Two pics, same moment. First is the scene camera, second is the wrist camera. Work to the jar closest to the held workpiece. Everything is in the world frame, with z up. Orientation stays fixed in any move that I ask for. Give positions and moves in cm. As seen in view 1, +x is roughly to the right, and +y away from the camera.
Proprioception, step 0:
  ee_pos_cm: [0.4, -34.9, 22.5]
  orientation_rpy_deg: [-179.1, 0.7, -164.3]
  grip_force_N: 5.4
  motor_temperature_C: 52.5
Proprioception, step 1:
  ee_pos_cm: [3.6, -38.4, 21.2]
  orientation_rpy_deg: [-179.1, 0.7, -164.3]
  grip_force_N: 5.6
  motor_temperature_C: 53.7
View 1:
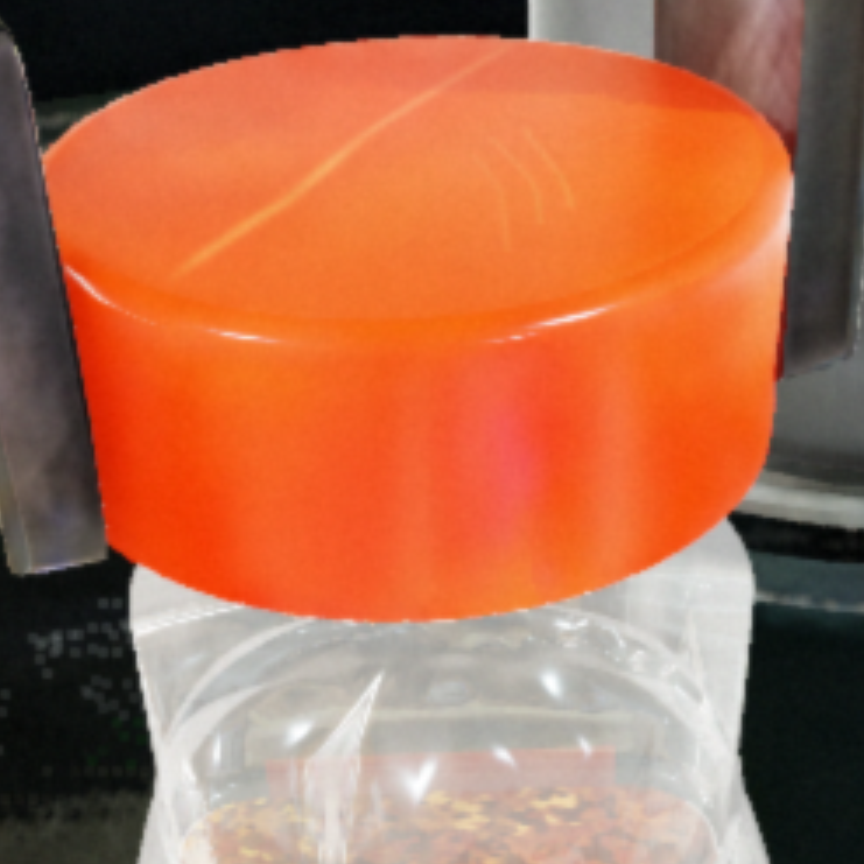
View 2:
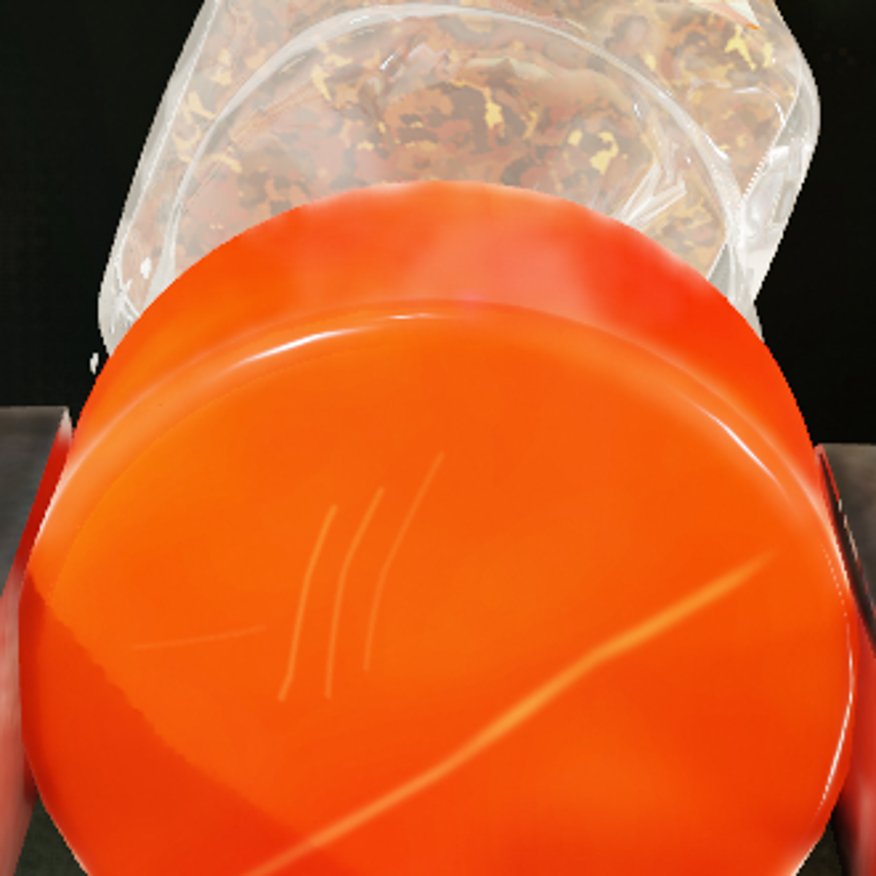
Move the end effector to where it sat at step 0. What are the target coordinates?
[0.4, -34.9, 22.5]
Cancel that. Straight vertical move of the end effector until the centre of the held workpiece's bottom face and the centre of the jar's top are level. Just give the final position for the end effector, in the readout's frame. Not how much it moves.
[3.6, -38.4, 20.1]
